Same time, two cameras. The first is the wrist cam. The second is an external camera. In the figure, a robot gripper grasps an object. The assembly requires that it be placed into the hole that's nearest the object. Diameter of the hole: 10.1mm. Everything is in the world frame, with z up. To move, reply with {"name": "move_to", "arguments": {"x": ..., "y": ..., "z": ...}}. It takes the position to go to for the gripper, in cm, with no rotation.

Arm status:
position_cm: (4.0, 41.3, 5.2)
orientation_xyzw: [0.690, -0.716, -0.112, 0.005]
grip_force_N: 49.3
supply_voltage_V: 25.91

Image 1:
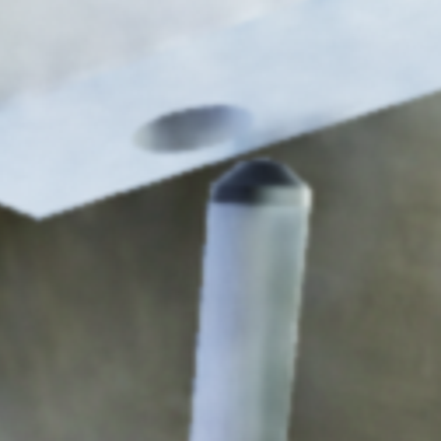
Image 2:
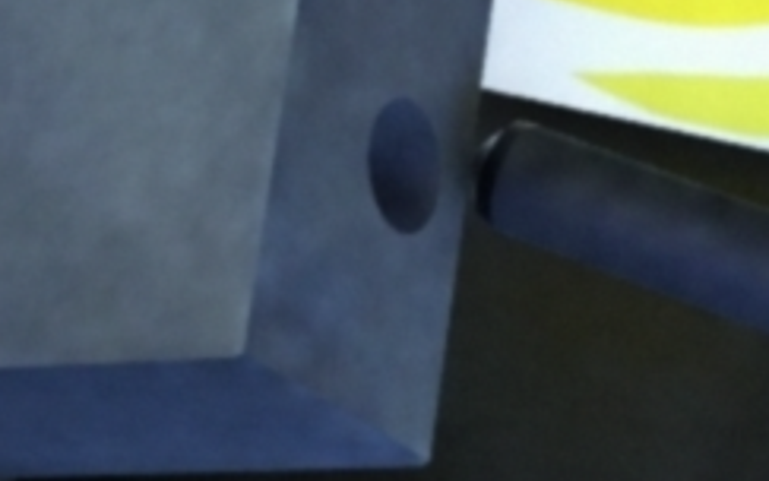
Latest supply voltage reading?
25.91 V
